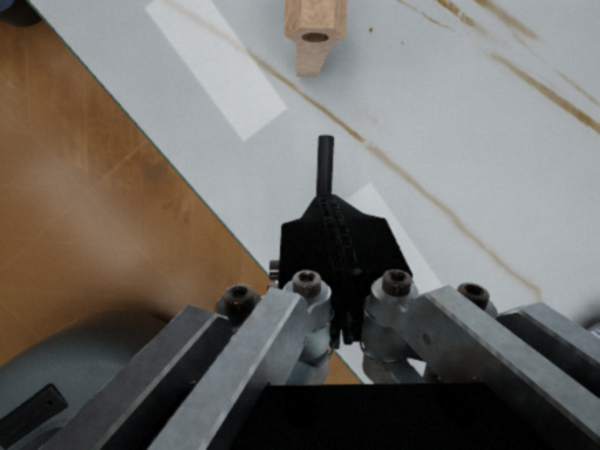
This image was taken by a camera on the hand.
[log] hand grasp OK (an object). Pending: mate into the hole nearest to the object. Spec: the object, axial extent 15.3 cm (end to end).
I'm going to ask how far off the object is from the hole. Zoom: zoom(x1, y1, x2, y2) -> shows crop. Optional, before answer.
zoom(220, 0, 450, 230)
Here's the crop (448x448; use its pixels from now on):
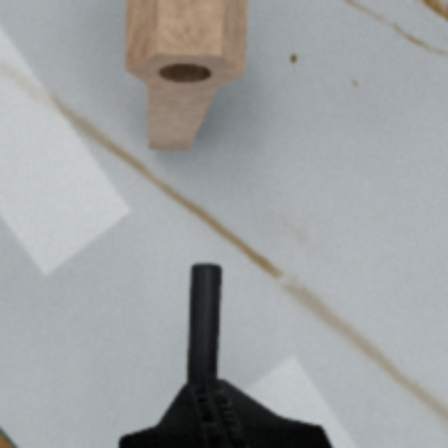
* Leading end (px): [206, 264]
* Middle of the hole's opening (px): [185, 73]
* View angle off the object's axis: 87°
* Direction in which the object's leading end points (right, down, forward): [0.03, -0.98, -0.19]
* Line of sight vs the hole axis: 72°
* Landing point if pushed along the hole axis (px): [213, 67]
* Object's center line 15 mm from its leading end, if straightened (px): [203, 347]

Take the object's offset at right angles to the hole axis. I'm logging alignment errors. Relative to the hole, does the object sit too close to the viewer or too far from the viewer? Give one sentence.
It sits too close to the viewer.
